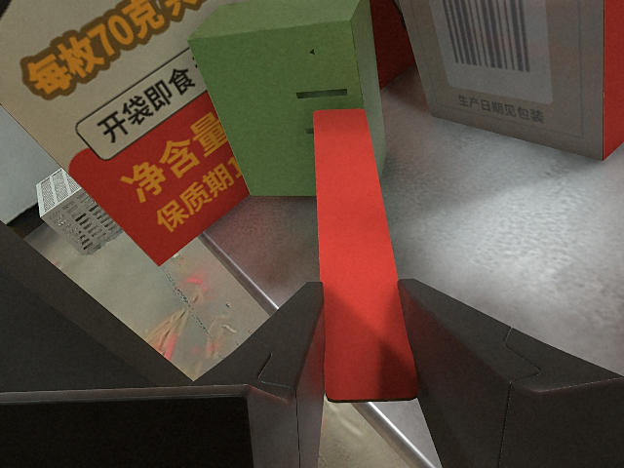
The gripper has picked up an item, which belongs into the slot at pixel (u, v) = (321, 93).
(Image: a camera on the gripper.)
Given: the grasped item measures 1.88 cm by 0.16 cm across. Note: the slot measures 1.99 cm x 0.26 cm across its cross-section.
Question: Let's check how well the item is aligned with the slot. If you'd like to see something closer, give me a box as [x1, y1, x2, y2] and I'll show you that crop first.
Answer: [240, 50, 450, 260]
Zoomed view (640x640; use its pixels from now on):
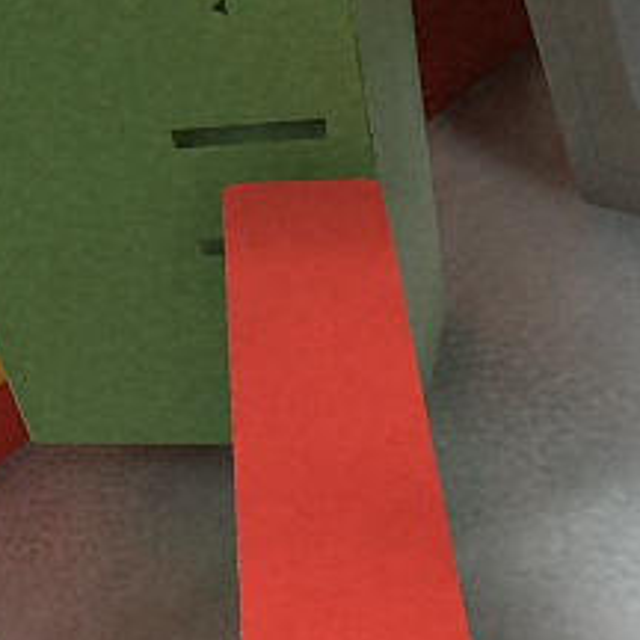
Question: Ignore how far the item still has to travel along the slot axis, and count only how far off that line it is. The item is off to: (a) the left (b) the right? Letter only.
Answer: b
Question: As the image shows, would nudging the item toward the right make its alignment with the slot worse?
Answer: Yes
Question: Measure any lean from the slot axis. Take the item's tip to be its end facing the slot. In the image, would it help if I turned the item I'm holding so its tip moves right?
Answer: Yes
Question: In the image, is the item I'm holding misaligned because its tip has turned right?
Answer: No
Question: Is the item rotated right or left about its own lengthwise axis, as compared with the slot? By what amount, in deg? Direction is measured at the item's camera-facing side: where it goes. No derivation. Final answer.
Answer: right, 11°
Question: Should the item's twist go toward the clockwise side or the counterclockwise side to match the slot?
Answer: counterclockwise
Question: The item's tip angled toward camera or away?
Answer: away
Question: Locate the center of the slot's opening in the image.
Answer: (248, 134)
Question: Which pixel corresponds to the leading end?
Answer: (301, 187)
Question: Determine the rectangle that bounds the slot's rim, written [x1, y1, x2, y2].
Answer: [169, 118, 328, 148]
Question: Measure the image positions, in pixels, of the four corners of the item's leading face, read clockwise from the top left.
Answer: (223, 184), (379, 178), (378, 190), (223, 195)
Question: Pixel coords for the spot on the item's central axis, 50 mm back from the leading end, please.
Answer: (335, 476)
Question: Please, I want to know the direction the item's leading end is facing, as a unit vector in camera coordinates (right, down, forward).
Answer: [-0.02, -0.73, 0.68]
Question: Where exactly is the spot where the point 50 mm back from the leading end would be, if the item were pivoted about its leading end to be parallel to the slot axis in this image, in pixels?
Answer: (194, 474)
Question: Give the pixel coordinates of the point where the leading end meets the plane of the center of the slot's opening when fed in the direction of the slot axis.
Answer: (314, 152)
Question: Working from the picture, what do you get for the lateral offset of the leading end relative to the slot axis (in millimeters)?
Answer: 8.5 mm
